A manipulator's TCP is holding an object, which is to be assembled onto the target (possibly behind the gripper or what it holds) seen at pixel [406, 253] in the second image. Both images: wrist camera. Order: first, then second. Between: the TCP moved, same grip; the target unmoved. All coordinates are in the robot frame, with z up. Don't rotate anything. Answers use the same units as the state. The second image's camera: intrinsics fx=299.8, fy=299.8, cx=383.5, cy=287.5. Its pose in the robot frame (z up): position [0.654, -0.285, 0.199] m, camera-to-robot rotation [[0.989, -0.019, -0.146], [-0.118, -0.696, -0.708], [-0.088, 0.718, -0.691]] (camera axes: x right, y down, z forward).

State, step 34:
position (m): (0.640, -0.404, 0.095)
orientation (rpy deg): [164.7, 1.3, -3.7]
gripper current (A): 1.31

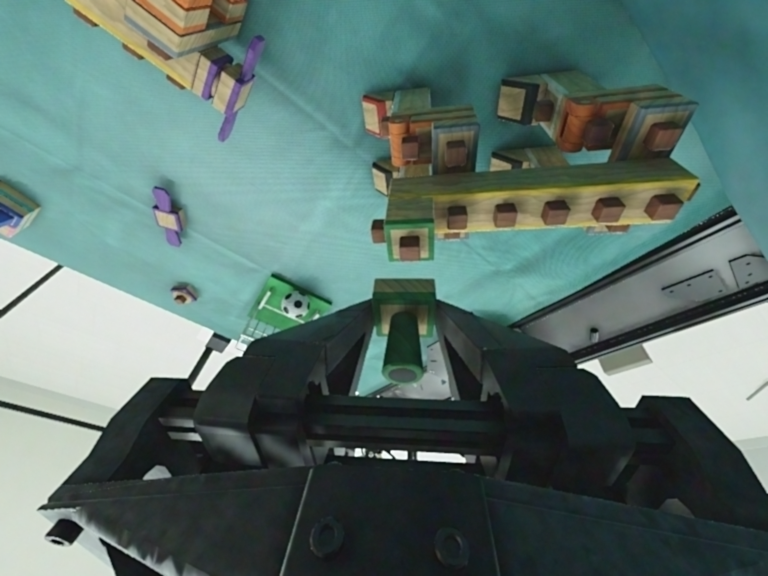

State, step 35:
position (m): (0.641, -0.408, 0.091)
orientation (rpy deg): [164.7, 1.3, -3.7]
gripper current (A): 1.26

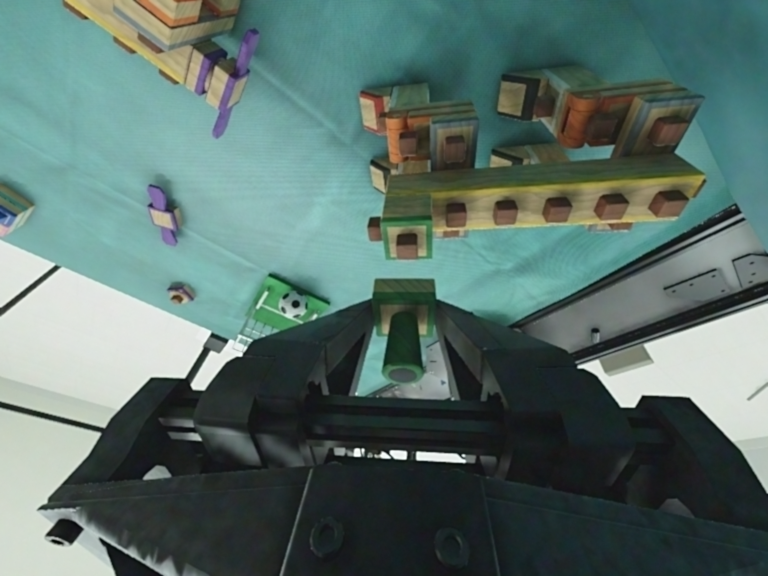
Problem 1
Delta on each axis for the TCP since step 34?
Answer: (0.001, -0.004, -0.004)
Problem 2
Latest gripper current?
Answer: 1.26 A
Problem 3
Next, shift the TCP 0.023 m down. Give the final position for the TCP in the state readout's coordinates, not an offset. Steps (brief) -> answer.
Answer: Now at (0.641, -0.408, 0.091)
Move by (0.000, 0.000, -0.023)
x: 0.641 + 0.000 = 0.641
y: -0.408 + 0.000 = -0.408
z: 0.091 - 0.023 = 0.068
Final answer: (0.641, -0.408, 0.068)
